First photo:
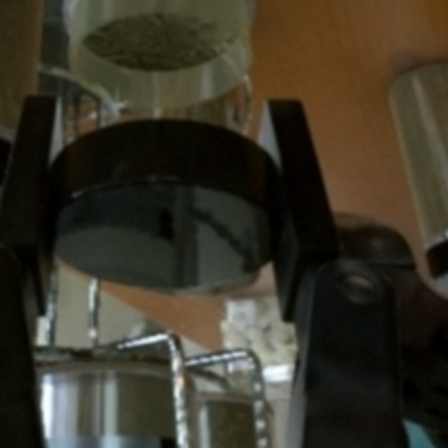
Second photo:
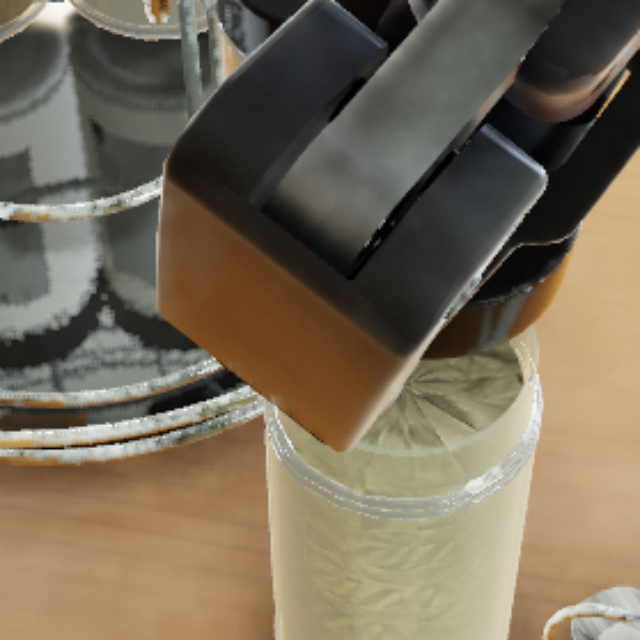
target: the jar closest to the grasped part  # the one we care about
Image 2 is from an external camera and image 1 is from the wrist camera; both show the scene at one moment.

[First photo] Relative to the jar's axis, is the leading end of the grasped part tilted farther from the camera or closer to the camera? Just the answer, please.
Farther

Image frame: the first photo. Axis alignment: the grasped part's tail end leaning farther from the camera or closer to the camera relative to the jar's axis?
Closer

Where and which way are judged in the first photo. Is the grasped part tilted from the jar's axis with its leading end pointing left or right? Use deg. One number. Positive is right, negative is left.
1

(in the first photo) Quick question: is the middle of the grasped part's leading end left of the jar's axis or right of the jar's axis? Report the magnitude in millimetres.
0 mm

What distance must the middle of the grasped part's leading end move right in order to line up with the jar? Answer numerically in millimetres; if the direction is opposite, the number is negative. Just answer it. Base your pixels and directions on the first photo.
0
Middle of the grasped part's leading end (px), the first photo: [163, 183]
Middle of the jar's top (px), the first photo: [159, 64]
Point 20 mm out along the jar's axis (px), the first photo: [161, 147]
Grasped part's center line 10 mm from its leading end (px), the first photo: [163, 231]
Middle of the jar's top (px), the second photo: [406, 346]
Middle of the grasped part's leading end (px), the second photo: [410, 226]
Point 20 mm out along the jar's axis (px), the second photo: [410, 261]
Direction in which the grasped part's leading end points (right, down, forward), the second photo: [-0.21, 0.51, 0.83]
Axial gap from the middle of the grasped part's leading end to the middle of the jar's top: 28 mm
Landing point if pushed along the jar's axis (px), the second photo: [405, 347]
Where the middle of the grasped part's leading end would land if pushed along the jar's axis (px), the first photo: [160, 64]

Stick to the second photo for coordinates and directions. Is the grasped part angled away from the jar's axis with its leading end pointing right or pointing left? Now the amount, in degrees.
Left, 6°

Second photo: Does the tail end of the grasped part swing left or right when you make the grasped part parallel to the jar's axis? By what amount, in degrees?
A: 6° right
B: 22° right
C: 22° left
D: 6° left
D
